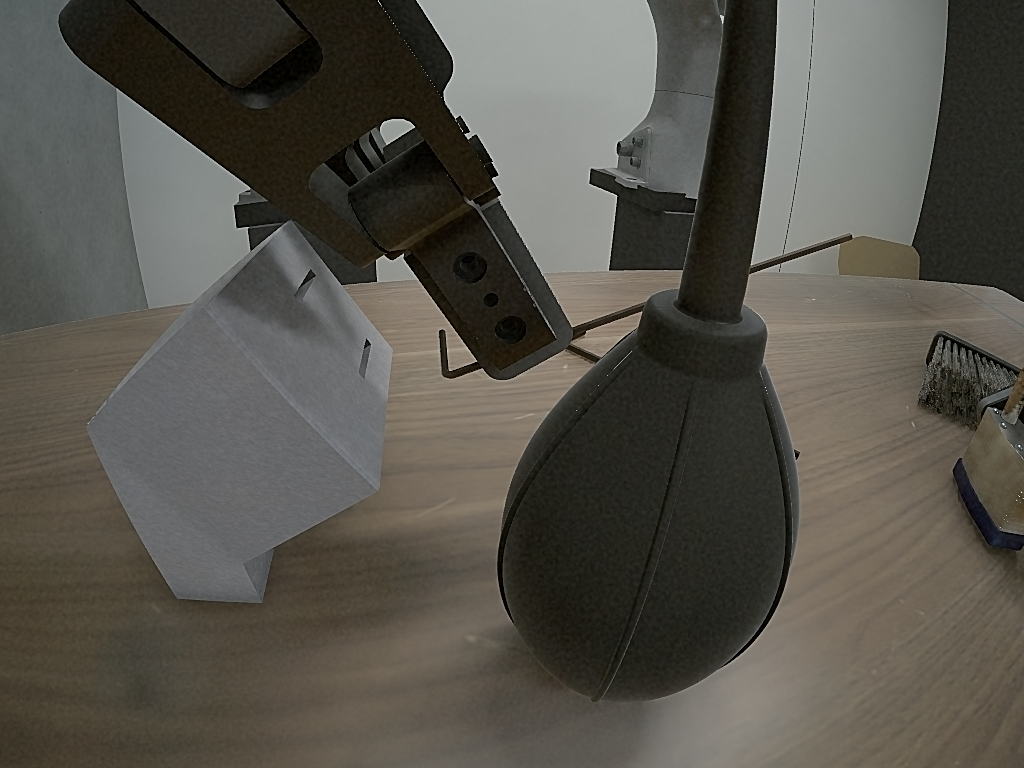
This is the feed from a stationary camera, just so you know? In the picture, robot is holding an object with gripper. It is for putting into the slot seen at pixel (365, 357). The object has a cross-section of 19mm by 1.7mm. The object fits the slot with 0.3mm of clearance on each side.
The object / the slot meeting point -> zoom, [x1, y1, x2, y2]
[320, 120, 720, 520]
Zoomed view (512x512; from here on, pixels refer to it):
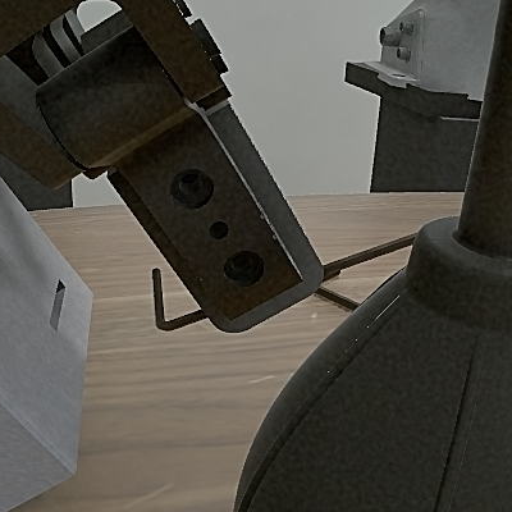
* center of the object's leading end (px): x=152, y=301
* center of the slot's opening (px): x=57, y=304
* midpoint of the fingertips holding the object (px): x=252, y=263
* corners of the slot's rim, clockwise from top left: x=59, y=278, x=65, y=286, x=56, y=332, x=49, y=324
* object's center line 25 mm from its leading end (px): x=270, y=258
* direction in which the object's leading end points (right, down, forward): [-0.94, 0.34, 0.06]
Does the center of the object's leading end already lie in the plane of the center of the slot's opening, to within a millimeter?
no
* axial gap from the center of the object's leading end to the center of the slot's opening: 17.8 mm
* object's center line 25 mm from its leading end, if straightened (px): x=260, y=237
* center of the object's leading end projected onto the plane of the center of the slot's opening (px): x=81, y=345
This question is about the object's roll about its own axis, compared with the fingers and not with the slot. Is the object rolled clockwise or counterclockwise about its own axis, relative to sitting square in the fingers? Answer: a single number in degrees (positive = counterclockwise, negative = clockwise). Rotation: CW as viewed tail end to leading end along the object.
10.0
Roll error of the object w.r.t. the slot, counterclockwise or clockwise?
counterclockwise
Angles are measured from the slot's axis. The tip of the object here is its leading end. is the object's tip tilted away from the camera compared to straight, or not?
no
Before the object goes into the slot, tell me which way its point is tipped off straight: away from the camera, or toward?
Toward
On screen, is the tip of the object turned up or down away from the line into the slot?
up
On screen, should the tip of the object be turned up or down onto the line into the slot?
down
